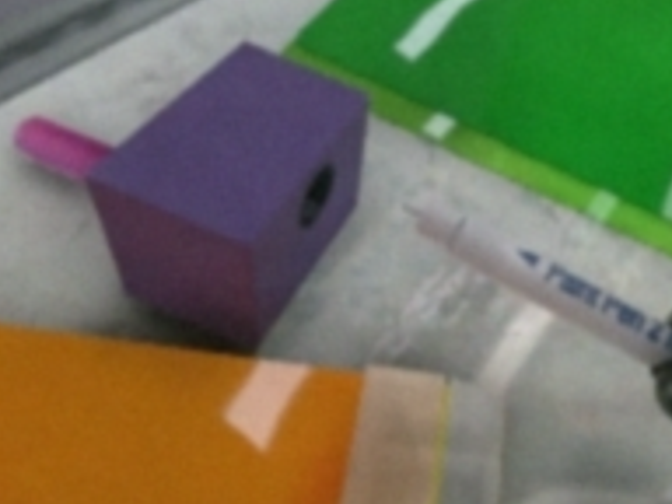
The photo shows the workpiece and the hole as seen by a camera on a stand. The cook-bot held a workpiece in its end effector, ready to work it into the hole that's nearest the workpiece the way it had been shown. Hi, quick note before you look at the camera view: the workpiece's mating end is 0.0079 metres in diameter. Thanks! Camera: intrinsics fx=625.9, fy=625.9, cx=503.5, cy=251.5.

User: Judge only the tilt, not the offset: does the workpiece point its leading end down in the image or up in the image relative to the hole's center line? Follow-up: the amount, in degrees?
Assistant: up, 6°

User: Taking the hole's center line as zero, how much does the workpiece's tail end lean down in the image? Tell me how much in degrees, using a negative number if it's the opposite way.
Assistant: 6

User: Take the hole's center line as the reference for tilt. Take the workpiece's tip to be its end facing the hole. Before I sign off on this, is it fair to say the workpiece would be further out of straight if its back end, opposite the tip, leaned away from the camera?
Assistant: No

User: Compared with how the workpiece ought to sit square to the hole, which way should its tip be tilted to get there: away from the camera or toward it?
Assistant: Toward it

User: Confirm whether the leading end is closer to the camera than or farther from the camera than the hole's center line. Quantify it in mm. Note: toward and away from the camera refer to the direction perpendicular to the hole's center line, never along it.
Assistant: Unclear from this view: somewhere between 15.0 mm closer and 4.0 mm closer. I'd look again from closer, or from another side.

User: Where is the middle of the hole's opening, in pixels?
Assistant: (317, 196)

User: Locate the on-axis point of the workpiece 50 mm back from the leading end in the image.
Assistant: (614, 320)

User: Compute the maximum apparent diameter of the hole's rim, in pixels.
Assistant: 62 px

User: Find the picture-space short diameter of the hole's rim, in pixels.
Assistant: 19 px

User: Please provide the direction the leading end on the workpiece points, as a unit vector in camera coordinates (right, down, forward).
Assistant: [-0.87, -0.48, 0.06]

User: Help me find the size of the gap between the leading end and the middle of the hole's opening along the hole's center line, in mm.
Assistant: 18.8 mm

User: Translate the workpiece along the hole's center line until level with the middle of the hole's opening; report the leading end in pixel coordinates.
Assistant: (319, 167)

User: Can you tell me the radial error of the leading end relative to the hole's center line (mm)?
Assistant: 8.6 mm
